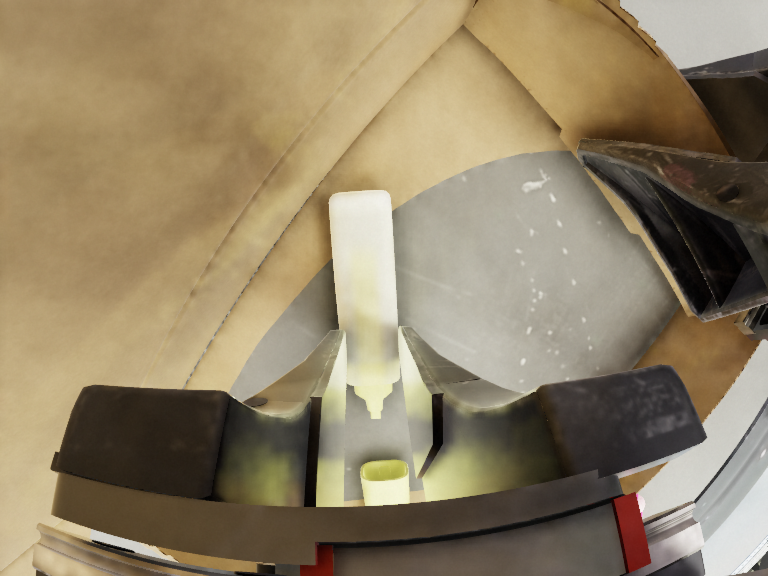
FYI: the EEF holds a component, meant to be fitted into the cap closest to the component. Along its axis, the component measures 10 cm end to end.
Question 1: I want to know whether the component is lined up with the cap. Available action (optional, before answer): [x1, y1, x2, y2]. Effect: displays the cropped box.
[310, 320, 480, 490]
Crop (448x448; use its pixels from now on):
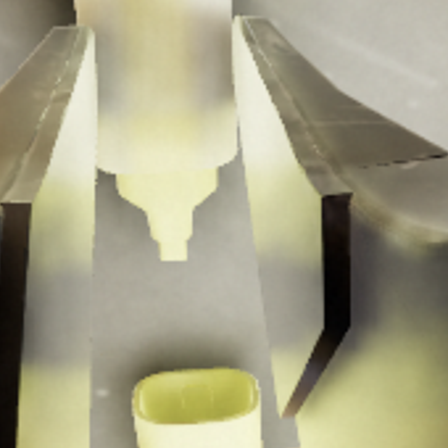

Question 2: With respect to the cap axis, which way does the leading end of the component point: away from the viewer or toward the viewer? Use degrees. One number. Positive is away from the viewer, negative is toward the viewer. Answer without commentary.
3

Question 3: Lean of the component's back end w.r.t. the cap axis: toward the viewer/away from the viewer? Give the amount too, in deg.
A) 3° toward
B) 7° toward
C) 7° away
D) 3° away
A

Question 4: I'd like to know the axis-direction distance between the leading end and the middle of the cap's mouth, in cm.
3.1

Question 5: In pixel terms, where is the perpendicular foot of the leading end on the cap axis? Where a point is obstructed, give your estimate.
(184, 266)

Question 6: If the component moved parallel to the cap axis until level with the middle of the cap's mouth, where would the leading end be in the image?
(186, 387)

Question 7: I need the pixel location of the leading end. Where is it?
(173, 258)

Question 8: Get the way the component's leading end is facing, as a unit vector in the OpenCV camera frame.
[0.05, 0.95, 0.31]

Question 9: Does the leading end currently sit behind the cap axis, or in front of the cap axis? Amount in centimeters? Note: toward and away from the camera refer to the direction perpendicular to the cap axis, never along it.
0.3 cm behind

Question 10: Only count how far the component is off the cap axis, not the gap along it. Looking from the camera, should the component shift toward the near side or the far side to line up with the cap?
Near side
